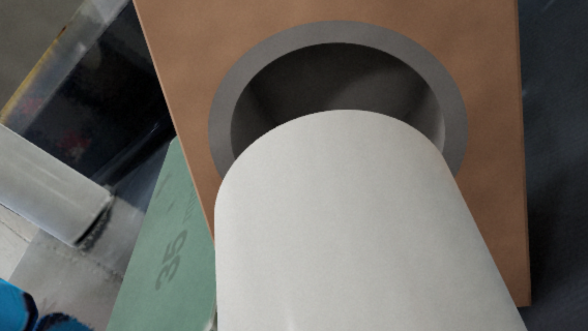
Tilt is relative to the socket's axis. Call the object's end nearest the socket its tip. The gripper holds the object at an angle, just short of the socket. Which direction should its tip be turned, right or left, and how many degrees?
Right, 9 degrees

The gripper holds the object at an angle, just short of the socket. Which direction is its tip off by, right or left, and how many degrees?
Left, 9 degrees

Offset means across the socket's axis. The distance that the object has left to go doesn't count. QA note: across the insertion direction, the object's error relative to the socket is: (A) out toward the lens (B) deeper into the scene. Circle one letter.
A
